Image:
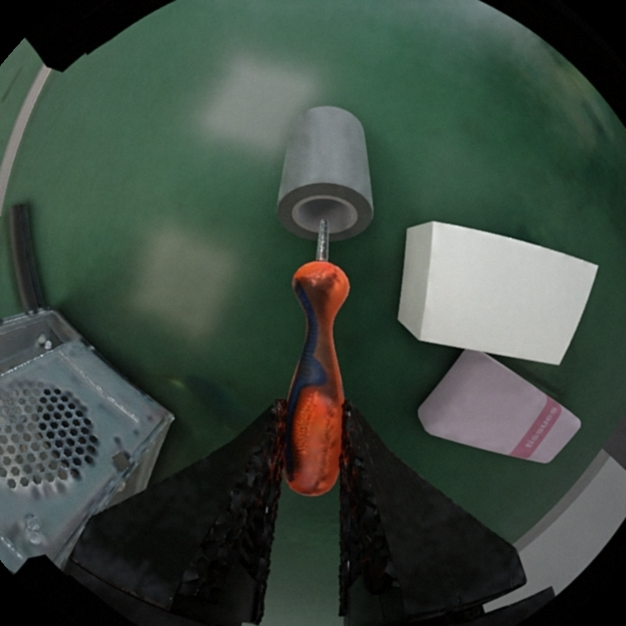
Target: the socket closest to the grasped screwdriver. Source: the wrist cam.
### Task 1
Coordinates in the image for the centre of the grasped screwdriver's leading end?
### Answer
(324, 220)
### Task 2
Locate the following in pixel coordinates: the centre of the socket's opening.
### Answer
(324, 215)
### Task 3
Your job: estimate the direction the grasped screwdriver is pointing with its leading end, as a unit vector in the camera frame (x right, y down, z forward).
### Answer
[0.05, -1.00, 0.06]
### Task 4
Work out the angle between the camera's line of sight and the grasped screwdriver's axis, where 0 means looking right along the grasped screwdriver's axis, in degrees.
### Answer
67
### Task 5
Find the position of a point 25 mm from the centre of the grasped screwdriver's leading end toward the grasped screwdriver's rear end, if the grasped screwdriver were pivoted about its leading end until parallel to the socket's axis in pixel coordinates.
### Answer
(322, 280)
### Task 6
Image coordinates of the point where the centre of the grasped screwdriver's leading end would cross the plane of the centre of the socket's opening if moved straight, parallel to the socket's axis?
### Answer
(324, 211)
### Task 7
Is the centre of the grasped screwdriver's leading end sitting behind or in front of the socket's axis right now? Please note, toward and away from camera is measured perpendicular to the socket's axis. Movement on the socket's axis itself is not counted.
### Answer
In front
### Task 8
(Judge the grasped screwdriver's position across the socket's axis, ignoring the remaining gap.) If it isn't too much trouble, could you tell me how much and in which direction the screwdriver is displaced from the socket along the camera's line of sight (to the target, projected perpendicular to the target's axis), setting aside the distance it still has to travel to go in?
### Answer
2.5 mm toward the camera
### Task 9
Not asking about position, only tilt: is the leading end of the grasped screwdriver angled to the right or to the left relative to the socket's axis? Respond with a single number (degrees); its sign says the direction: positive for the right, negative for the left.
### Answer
+1
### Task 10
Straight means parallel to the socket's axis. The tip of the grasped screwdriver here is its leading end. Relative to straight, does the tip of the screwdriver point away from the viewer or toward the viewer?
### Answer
toward
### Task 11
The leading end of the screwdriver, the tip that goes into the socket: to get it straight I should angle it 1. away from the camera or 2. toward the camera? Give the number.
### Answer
1
